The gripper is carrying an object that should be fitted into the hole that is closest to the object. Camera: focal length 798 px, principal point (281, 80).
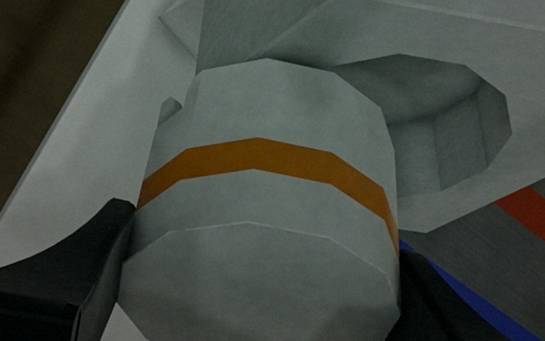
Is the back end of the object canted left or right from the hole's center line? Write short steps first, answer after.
Leading end at (273, 147)
30 mm back along its center line: (263, 240)
If it were straight, that would be at (269, 247)
The difference has a component of 4.4 px left
At about 4.13 px/mm, that's 4.4 / 4.13 = 1.1 mm
Its back end leans asin(1.1 / 30) = 2° that way, so its leading end points right
Final answer: left
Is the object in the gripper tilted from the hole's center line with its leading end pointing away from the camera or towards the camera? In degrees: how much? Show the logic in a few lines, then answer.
If it were straight, the object would be seen about 54° from end-on
It's seen about 48° from end-on
Its back end leans 54 - 48 = 6° towards the camera, so its leading end points away from the camera
Final answer: 6° away
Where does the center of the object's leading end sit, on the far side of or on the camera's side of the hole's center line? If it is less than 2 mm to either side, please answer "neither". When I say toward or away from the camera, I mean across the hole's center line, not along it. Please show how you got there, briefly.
Leading end at (273, 147), hole at (391, 134)
Gap along the axis ≈ 7.5 mm
Pushed straight in, it lands at (274, 124)
Its miss has a component of 11.9 px towards the camera
Scale that way ≈ 2.22 px/mm
Offset = 11.9 / 2.22 = 5.4 mm
Final answer: camera's side
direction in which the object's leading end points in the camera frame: [0.07, -0.69, 0.72]
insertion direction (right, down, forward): [0.03, -0.75, 0.66]
